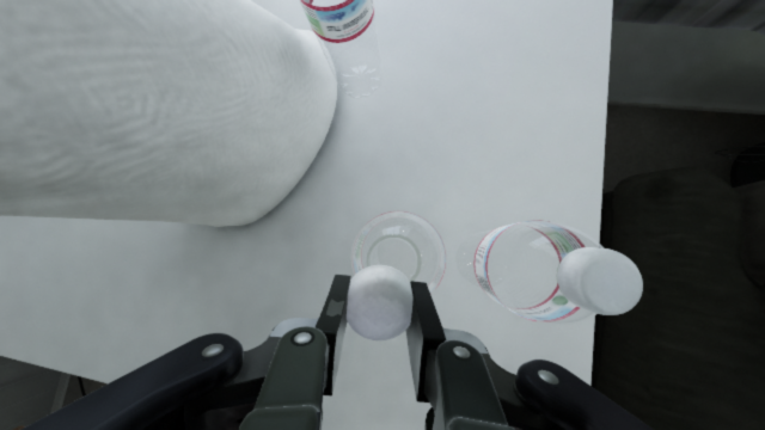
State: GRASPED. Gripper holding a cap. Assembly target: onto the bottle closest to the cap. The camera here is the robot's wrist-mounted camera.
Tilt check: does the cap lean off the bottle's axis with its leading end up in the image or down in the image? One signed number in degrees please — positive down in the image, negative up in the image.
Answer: -18
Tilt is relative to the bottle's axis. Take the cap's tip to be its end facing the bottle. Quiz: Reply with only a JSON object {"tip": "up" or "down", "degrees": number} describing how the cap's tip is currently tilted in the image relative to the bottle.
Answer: {"tip": "up", "degrees": 18}
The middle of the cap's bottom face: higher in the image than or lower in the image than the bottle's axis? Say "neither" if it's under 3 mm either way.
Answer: Lower
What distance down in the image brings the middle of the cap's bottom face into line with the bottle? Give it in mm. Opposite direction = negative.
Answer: -13.5
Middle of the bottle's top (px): [392, 262]
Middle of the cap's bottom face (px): [379, 295]
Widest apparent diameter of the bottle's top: 49 px
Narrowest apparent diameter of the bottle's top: 47 px
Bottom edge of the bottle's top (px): [392, 287]
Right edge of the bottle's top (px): [416, 262]
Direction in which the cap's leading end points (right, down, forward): [-0.01, -0.19, 0.98]
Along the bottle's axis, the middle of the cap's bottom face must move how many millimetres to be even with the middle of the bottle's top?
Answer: Can't tell exactly from nearly end-on: about 0 to 12 mm. A look from the side would settle it.
